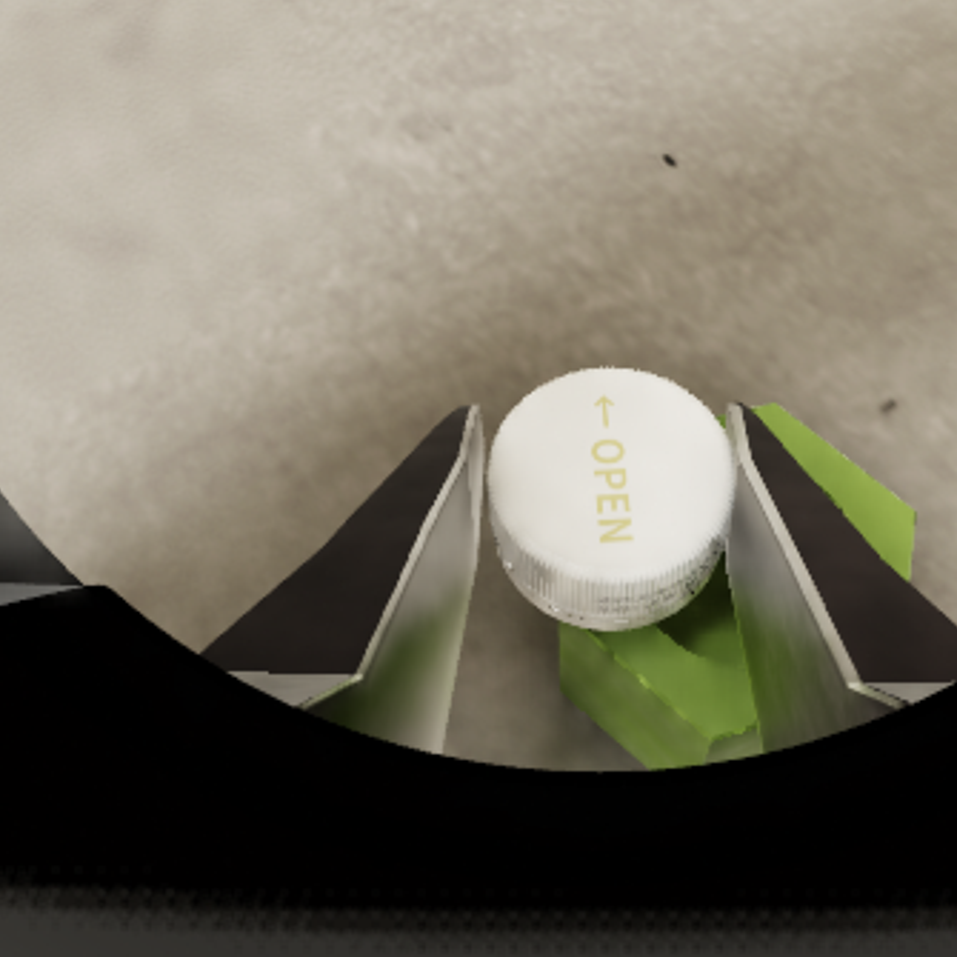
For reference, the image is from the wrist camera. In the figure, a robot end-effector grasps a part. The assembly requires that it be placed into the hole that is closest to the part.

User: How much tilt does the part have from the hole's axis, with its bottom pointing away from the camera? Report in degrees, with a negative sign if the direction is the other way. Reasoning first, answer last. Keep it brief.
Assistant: If it were straight, the part would be seen about 28° from end-on
It's seen about 27° from end-on
Its tail end leans 28 - 27 = 1° closer to the camera, so its bottom points farther from the camera
So: 1

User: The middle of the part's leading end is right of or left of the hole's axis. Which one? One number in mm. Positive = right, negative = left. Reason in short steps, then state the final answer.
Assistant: Bottom at [609, 524], hole at [746, 557]
Gap along the axis ≈ 2.3 mm
Pushed straight in, it lands at [608, 532]
Its miss has a component of 140.5 px left
Scale that way ≈ 7.58 px/mm
Offset = 140.5 / 7.58 = 18.5 mm
So: -18.5
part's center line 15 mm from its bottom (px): [612, 466]
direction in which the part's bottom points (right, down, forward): [-0.10, 0.45, 0.89]
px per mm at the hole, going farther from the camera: 6.7
